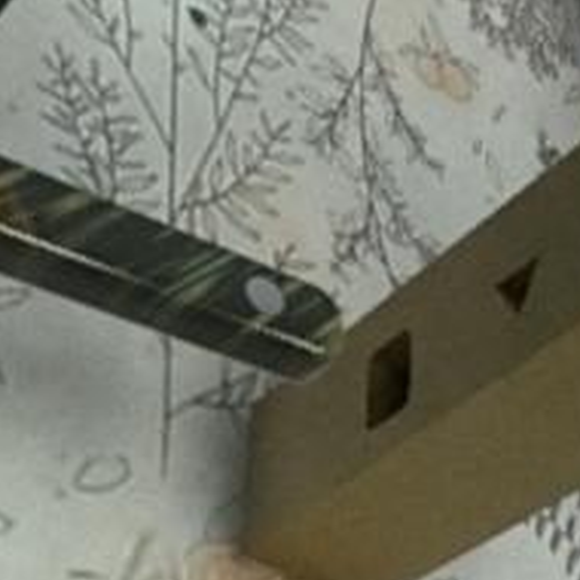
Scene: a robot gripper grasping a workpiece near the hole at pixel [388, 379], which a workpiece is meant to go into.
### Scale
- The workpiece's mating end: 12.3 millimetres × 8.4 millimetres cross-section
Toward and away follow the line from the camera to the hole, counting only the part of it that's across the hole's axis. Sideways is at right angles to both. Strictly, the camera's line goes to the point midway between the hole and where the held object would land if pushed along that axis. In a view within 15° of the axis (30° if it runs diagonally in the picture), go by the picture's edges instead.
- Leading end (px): (331, 344)
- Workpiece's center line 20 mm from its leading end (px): (201, 293)
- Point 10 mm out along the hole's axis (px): (335, 352)
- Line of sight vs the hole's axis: 61°
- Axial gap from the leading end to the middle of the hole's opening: 17 mm
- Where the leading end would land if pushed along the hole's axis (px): (425, 393)
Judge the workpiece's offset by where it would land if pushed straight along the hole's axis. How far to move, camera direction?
11 mm away from the camera.
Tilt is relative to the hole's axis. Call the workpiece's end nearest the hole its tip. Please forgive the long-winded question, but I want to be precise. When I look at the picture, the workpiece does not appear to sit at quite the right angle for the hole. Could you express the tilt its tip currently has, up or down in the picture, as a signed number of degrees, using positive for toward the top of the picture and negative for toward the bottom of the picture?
+6°
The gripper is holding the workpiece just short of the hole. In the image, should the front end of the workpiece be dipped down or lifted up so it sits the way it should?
down
